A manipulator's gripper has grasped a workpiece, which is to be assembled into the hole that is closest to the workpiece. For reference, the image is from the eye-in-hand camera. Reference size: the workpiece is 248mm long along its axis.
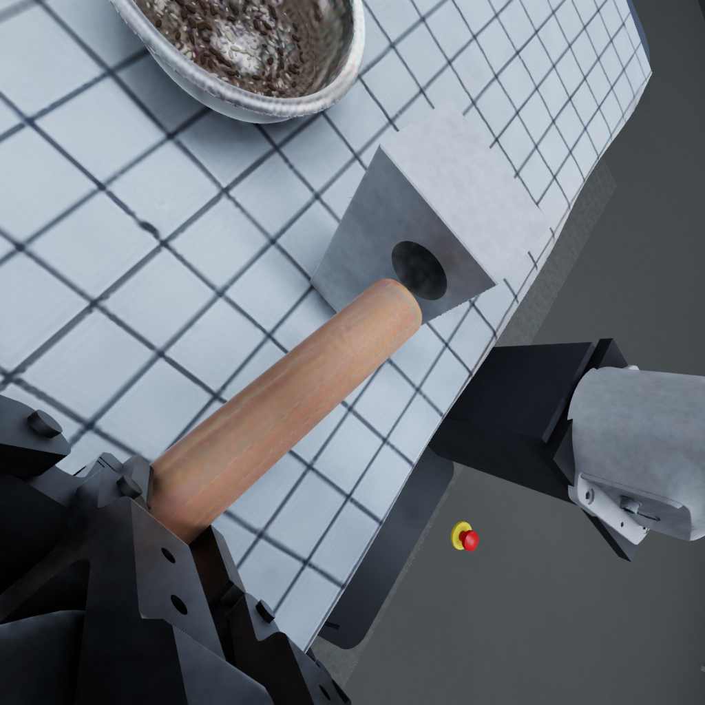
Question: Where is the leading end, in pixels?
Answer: (401, 302)
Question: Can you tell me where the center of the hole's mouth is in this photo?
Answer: (418, 272)
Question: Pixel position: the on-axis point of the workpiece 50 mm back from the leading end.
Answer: (314, 377)
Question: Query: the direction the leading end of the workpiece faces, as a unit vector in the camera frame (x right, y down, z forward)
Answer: [0.71, -0.62, 0.34]
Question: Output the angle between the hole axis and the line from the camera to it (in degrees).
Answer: 51 degrees
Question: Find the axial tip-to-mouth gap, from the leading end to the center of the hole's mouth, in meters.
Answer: 0.015 m
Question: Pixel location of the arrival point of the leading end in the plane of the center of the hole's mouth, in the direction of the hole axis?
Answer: (422, 282)
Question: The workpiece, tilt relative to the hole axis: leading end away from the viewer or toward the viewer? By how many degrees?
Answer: toward, 2 degrees
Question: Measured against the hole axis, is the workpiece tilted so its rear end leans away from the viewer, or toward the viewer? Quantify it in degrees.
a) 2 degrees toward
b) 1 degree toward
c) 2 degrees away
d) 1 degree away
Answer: c
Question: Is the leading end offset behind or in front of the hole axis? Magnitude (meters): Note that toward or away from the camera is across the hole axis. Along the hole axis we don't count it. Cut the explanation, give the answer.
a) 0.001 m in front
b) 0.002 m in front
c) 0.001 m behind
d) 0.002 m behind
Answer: d
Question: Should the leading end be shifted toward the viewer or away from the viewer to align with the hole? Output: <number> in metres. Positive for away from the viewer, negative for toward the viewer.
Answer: -0.002
